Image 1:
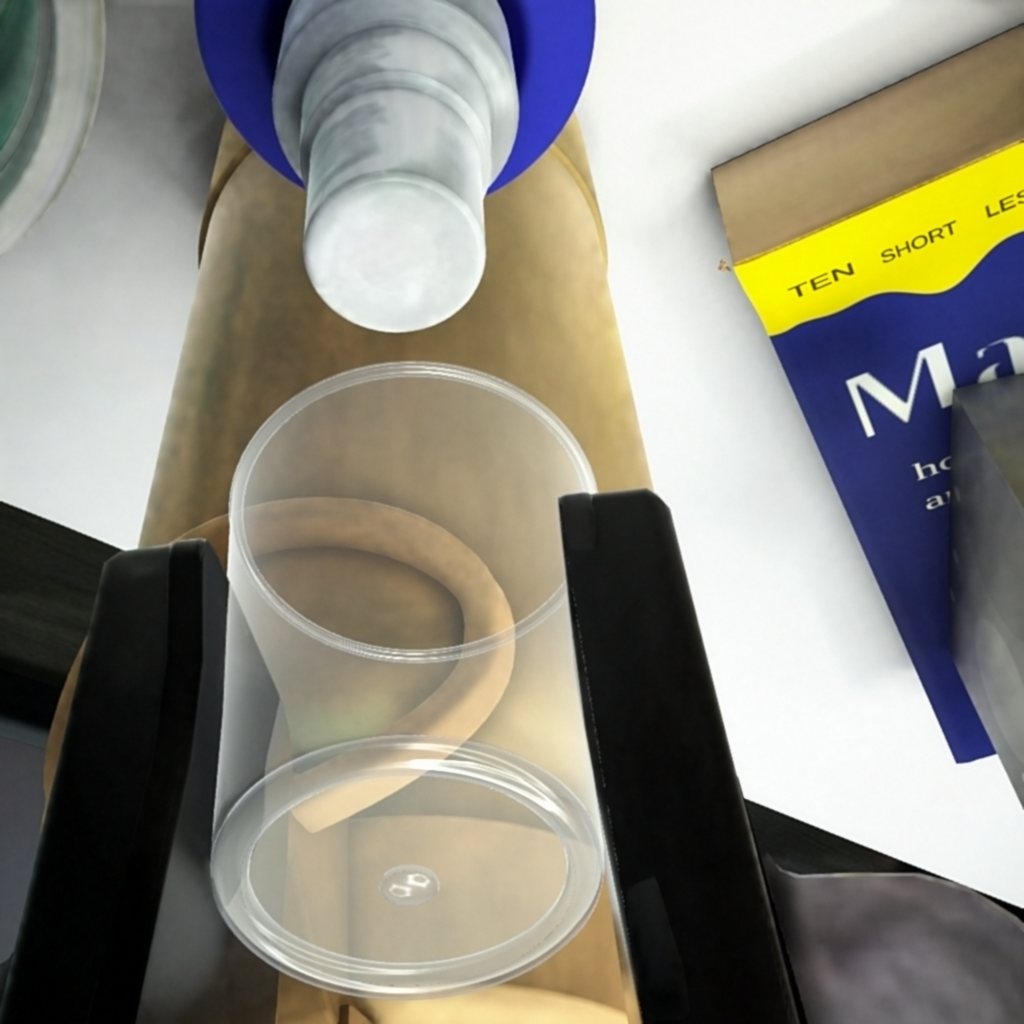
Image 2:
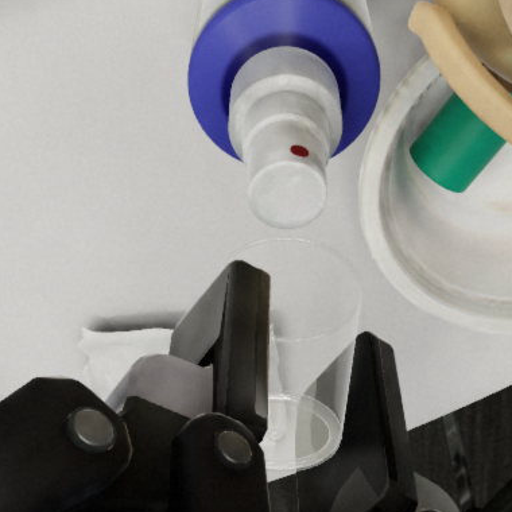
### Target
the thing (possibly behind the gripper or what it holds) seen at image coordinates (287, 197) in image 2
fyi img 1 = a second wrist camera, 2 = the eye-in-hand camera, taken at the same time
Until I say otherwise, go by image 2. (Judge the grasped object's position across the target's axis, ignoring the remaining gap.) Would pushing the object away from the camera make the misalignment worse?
No
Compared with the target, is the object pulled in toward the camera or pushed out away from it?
Pulled in
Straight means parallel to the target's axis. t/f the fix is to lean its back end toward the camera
true
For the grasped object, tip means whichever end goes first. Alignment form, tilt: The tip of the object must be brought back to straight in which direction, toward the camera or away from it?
The tip must be brought back 6° away from the camera.
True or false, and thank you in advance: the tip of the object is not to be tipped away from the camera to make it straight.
False
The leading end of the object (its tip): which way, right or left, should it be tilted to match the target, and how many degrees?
Left, 5°
